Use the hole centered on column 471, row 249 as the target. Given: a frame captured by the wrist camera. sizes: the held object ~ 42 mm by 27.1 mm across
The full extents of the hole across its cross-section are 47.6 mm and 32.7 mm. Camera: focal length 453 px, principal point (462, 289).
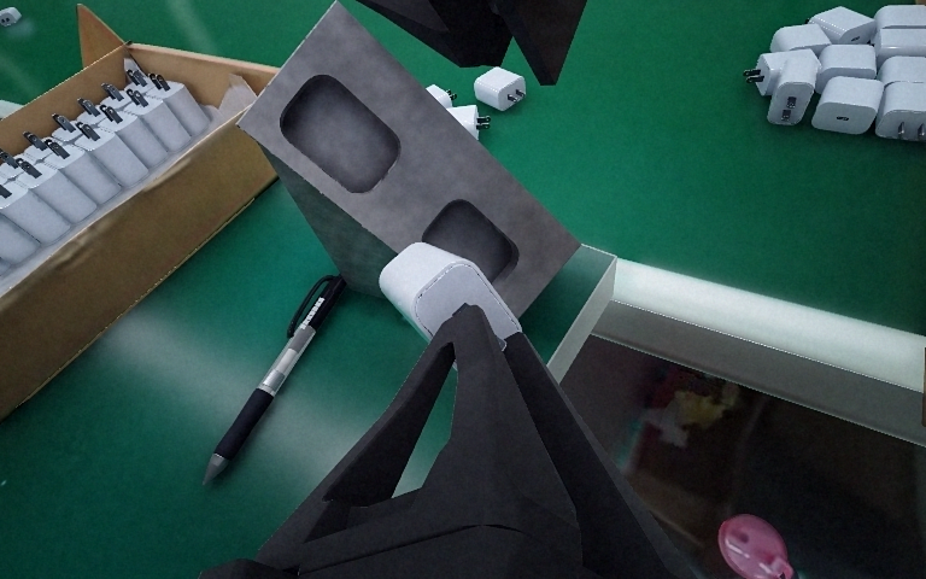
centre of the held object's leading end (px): (427, 293)
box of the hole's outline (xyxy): [412, 190, 526, 304]
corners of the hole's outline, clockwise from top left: (457, 190), (526, 254), (484, 304), (412, 244)
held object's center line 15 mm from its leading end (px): (440, 302)
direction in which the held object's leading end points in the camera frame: [-0.40, -0.22, 0.89]
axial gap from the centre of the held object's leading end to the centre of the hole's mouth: 31.1 mm
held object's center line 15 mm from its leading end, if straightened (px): (434, 303)
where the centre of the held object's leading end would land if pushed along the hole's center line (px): (416, 276)

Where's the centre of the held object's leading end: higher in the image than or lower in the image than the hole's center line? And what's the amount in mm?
11.7 mm lower

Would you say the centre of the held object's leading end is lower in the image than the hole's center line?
yes

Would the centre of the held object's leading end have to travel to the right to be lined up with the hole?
yes

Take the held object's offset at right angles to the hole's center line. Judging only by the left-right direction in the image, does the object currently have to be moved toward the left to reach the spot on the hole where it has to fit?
No

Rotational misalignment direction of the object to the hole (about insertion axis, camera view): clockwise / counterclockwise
clockwise

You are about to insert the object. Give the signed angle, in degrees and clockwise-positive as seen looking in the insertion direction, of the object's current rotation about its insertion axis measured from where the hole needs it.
+11.1°

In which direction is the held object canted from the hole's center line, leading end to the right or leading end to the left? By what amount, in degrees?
8.9 degrees left

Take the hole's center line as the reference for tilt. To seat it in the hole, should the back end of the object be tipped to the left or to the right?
left
